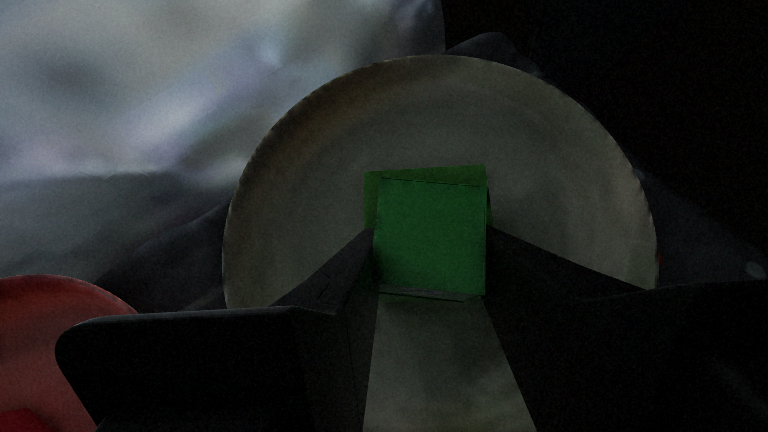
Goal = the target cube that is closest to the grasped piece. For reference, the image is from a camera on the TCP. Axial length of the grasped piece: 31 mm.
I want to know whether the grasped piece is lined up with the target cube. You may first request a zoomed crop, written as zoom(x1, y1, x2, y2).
zoom(310, 90, 640, 420)
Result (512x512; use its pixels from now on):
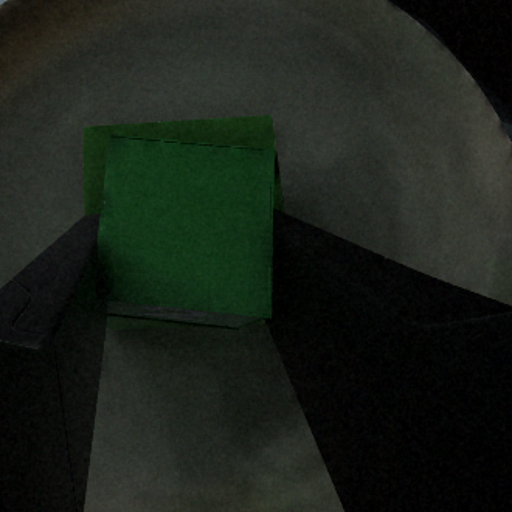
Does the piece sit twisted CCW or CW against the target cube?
It sits twisted 8° CW.
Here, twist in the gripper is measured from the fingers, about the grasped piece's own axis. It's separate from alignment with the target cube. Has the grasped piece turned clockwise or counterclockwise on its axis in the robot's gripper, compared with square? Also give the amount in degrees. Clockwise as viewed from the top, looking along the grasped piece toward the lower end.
9° clockwise
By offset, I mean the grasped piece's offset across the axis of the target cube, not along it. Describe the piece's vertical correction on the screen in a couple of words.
Move it up
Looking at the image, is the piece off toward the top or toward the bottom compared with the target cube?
It's off toward the bottom of the image.
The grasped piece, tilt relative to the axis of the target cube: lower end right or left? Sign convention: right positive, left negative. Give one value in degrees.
-4
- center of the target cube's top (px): (182, 209)
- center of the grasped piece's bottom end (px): (173, 255)
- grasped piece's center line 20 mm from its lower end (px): (181, 234)
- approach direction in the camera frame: [0.10, 0.32, 0.94]
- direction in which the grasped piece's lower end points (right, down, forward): [0.03, 0.31, 0.95]
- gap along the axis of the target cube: 3.6 mm
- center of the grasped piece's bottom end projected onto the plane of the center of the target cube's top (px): (173, 258)
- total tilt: 4°
